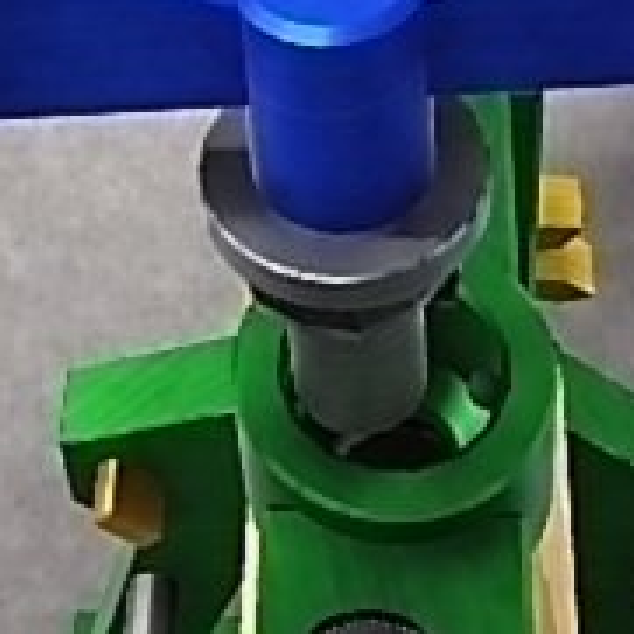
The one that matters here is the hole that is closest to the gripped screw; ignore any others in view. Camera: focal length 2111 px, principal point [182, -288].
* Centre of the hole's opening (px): [392, 364]
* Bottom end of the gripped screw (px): [360, 387]
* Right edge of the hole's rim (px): [504, 362]
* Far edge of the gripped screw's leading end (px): [359, 331]
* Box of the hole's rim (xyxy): [284, 271, 502, 465]
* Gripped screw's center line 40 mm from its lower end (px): [336, 79]
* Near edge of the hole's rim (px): [397, 467]
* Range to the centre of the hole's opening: 20.4 cm
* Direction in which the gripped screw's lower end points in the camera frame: [0.10, 0.80, 0.59]
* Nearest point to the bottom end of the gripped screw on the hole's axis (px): [392, 356]
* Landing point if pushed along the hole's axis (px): [361, 394]

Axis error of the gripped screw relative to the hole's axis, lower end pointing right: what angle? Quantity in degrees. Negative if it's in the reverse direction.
1.0

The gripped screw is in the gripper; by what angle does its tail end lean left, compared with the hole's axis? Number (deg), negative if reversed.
1.0

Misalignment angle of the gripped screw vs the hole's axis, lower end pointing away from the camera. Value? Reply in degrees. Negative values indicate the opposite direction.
-5.1

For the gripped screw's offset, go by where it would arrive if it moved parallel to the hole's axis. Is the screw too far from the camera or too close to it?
Too close to the camera, by 3.0 mm.

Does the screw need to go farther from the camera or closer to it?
Farther from the camera, by 3.0 mm.
